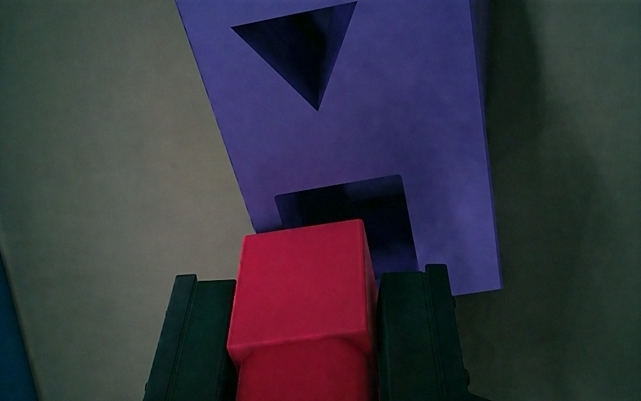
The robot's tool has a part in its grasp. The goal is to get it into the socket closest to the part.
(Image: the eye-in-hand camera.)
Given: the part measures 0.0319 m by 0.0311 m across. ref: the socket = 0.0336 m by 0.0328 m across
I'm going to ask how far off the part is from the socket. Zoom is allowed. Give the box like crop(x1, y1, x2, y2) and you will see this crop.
crop(80, 0, 470, 390)
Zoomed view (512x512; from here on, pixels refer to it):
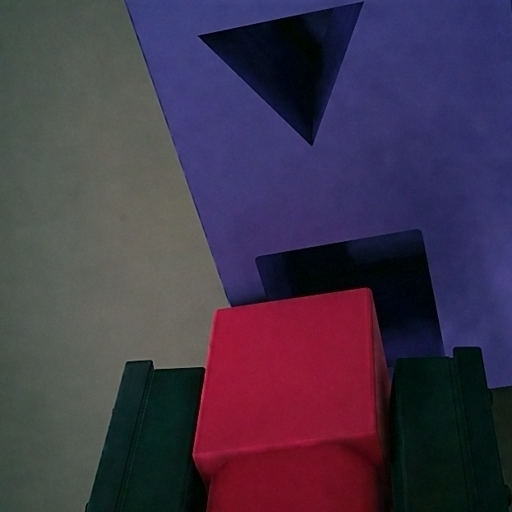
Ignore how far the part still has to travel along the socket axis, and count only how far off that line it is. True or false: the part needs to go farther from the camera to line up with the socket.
False
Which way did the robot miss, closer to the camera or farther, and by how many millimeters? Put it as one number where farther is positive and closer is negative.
+9 mm
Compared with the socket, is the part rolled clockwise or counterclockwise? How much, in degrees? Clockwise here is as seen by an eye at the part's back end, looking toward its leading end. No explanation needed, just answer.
Clockwise, 1°
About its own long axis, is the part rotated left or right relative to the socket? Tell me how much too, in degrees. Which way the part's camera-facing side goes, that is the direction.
Right, 1°
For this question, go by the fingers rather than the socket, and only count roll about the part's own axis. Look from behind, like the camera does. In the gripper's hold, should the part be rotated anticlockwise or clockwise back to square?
It should be rotated clockwise by 7 degrees.
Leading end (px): (307, 359)
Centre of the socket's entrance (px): (353, 309)
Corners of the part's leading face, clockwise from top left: (213, 309), (370, 286), (395, 405), (250, 424)
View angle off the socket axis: 39°
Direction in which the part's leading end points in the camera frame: [0.02, -0.58, 0.81]
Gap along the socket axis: 5 mm
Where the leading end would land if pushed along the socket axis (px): (308, 341)
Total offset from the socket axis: 13 mm
